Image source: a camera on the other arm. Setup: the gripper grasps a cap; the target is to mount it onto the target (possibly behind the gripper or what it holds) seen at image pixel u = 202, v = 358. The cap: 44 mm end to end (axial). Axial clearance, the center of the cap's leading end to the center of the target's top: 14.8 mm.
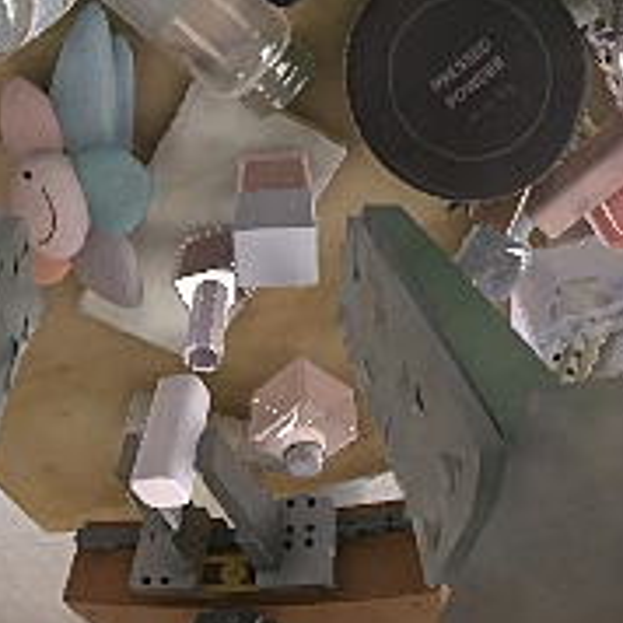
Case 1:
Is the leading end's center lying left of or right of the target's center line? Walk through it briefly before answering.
Leading end at [184, 390], target at [202, 358]
Gap along the axis ≈ 14.8 mm
Pushed straight on, it lands at [188, 361]
Its miss has a component of 13.1 px left
Scale that way ≈ 2.77 px/mm
Offset = 13.1 / 2.77 = 4.7 mm
Final answer: Left

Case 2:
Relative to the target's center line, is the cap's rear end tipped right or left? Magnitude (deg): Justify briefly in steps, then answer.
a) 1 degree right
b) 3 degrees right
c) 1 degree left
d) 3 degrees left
Leading end at [184, 390]
30 mm back along its center line: [167, 459]
If it were straight, that would be at [173, 457]
The difference has a component of 5.8 px left
At about 3.22 px/mm, that's 5.8 / 3.22 = 1.8 mm
Its rear end leans asin(1.8 / 30) = 3° that way, so its leading end points right
Final answer: d

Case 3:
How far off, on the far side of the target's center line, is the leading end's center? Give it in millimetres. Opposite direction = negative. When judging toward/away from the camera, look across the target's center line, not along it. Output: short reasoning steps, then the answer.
Leading end at [184, 390], target at [202, 358]
Gap along the axis ≈ 14.8 mm
Pushed straight on, it lands at [188, 361]
Its miss has a component of 5.7 px farther from the camera
Scale that way ≈ 2.0 px/mm
Offset = 5.7 / 2.0 = 2.8 mm
Final answer: 2.8

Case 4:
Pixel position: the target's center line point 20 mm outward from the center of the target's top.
[197, 397]

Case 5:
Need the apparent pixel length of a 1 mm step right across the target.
2.8

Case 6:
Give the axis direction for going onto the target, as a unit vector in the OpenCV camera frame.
[0.09, -0.47, 0.88]

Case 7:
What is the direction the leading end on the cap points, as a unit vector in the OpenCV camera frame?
[0.15, -0.49, 0.86]
